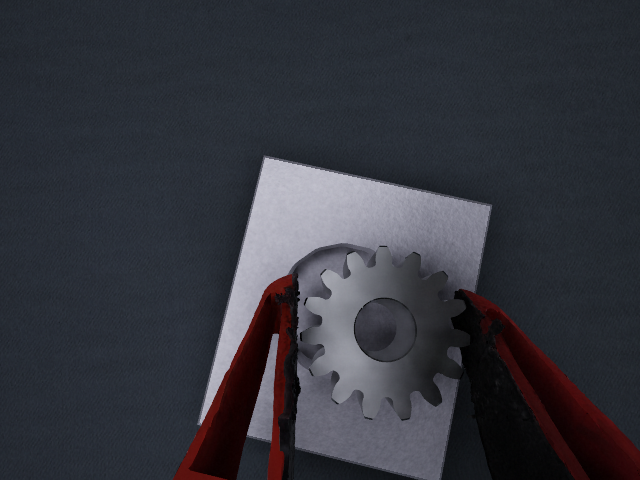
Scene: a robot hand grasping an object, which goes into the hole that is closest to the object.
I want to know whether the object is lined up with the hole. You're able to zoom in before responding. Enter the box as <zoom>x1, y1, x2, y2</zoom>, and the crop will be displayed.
<zoom>180, 160, 500, 480</zoom>
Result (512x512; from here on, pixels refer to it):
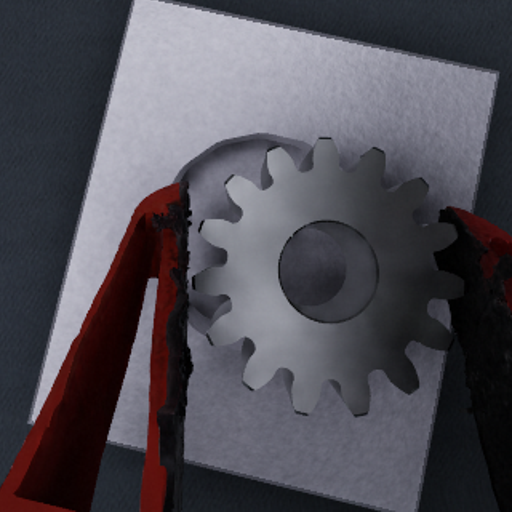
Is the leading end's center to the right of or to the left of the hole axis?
right
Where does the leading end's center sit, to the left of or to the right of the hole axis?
right
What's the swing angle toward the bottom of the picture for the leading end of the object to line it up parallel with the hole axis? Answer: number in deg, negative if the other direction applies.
-7
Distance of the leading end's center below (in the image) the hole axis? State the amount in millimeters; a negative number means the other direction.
4
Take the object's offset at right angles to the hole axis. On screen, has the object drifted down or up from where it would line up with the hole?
Down
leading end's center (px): x=308, y=266
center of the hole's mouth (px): x=261, y=241
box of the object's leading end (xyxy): [201, 161, 414, 379]
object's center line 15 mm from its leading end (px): x=318, y=268
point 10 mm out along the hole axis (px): x=264, y=246
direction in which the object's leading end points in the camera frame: [0.02, 0.21, 0.98]
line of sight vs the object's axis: 7°
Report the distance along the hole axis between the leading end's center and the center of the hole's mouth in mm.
Can't tell exactly when looking along the axis: probably 0 to 9 mm. A look from the side would settle it.
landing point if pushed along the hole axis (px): x=304, y=262
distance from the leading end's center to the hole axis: 10 mm
